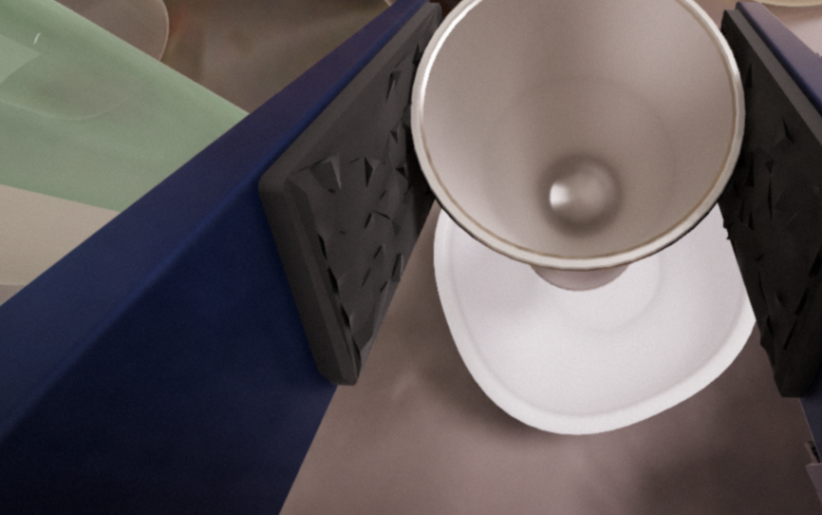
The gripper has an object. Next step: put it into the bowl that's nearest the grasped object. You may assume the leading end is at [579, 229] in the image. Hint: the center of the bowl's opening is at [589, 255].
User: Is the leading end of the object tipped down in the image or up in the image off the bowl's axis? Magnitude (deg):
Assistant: up, 1°

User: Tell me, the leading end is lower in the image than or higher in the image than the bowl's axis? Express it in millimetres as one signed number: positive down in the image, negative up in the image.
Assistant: -4

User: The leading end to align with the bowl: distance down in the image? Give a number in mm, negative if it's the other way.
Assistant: 4

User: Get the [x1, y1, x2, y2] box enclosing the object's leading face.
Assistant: [518, 170, 640, 291]

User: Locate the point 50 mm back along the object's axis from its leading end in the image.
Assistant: [581, 185]

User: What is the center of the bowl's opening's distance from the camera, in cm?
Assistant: 17.3 cm

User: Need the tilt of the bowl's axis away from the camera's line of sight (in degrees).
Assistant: 11°

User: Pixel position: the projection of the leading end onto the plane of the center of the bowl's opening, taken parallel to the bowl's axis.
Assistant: [588, 241]

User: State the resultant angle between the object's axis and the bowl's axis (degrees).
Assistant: 8°
